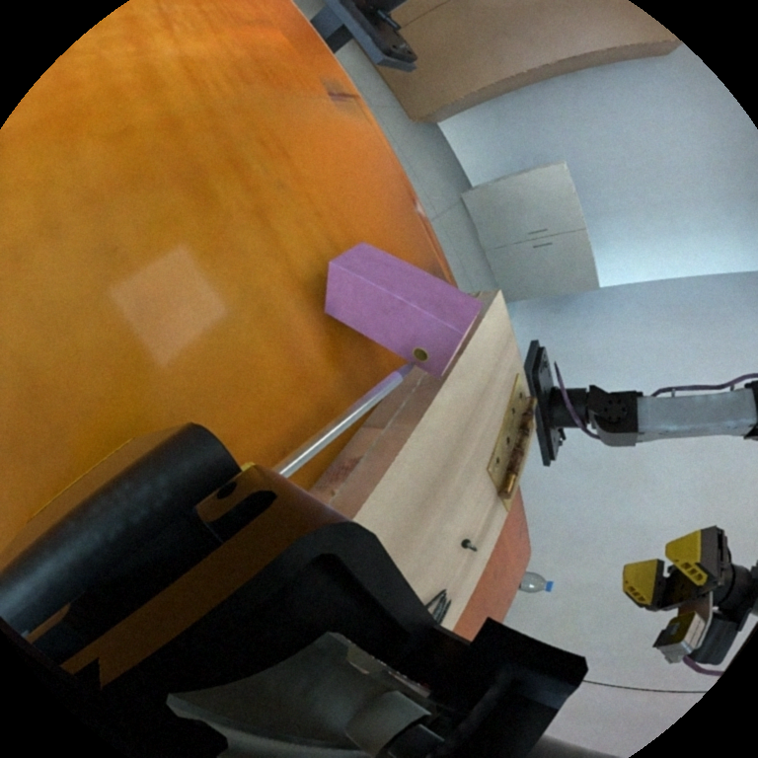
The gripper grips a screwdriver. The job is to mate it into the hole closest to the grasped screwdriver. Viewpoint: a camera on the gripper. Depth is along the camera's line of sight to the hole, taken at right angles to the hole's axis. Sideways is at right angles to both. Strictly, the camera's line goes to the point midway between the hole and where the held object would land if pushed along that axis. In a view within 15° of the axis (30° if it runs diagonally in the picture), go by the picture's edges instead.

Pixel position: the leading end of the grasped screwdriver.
(414, 362)
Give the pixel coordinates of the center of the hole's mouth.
(420, 354)
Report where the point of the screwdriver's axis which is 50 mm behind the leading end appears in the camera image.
(335, 427)
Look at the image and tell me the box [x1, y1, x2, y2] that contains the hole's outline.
[413, 348, 427, 360]
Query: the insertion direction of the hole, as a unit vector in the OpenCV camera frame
[0.52, -0.63, 0.58]
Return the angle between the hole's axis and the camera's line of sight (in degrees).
47 deg
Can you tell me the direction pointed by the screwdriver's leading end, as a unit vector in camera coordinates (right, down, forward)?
[0.64, -0.50, 0.58]
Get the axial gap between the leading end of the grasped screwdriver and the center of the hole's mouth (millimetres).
2.9 mm
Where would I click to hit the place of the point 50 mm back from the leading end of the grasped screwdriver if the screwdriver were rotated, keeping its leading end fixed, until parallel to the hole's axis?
(351, 444)
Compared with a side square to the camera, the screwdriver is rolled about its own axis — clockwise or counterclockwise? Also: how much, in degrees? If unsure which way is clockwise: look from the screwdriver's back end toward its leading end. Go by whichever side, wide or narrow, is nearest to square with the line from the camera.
Can't tell exactly from this view: somewhere between 6 deg clockwise and 22 deg counterclockwise. I'd look again from closer, or from another side.
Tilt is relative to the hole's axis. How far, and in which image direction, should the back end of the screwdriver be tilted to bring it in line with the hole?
10° to the right
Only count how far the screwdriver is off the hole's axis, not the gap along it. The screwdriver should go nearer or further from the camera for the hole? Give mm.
Nearer, 3.5 mm.
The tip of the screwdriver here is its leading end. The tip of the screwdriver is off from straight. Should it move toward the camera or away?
toward
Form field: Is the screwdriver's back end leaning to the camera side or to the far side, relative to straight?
The back end leans 2° to the camera side.
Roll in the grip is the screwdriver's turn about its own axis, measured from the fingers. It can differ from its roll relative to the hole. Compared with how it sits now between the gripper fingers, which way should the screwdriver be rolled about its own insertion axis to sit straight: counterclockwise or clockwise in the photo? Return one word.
clockwise
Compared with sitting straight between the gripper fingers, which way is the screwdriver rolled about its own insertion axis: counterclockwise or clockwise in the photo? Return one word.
counterclockwise
